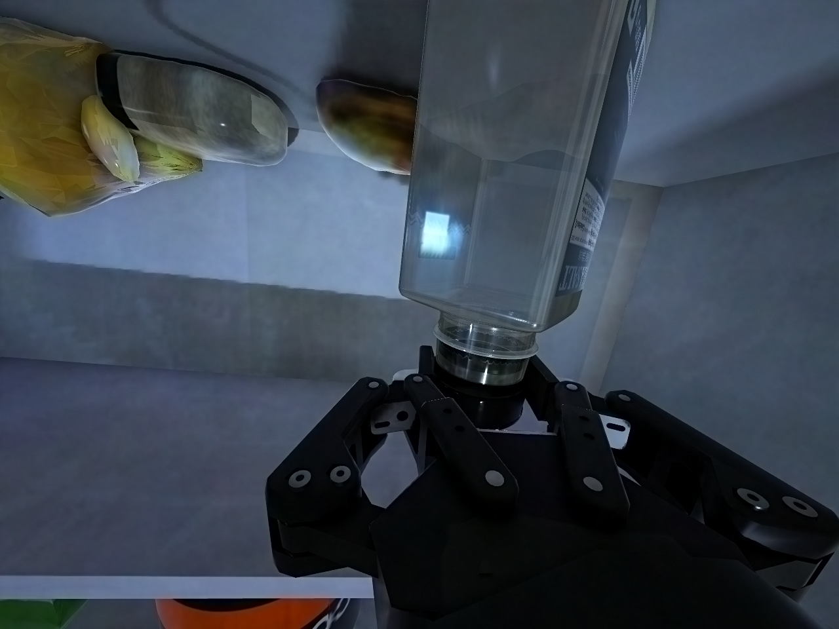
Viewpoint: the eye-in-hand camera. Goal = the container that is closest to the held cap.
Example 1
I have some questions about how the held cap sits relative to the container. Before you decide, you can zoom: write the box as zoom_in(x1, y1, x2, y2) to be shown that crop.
zoom_in(390, 240, 580, 430)
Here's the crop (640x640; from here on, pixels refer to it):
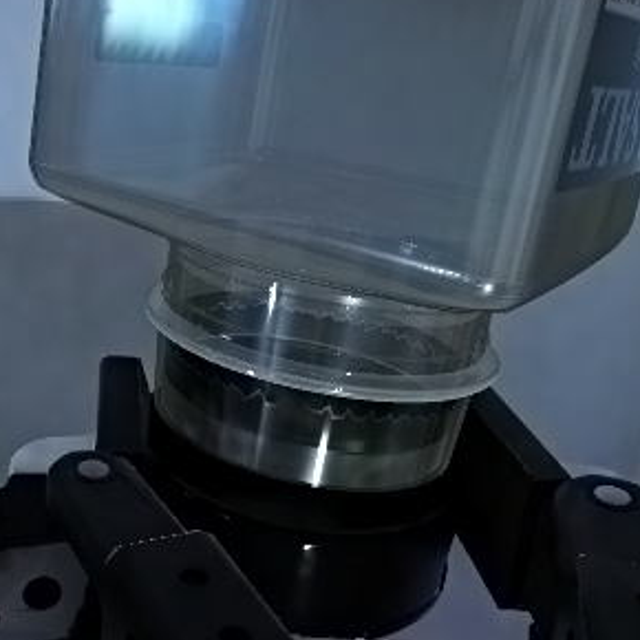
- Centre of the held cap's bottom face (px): (295, 437)
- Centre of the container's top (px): (298, 417)
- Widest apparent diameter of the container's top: 305 px
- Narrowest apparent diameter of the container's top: 114 px
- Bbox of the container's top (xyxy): [153, 361, 450, 492]
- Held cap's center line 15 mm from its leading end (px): (282, 514)
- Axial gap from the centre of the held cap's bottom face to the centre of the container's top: 3.6 mm
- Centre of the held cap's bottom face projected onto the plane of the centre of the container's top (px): (299, 417)
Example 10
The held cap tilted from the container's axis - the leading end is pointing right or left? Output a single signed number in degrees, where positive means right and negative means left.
-1
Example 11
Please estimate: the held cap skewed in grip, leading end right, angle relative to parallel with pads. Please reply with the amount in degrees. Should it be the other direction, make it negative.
2
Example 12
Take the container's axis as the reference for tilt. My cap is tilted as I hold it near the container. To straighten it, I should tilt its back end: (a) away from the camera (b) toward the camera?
b
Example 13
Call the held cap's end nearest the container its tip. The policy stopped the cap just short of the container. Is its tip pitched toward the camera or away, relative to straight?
Its tip is pitched toward the camera.
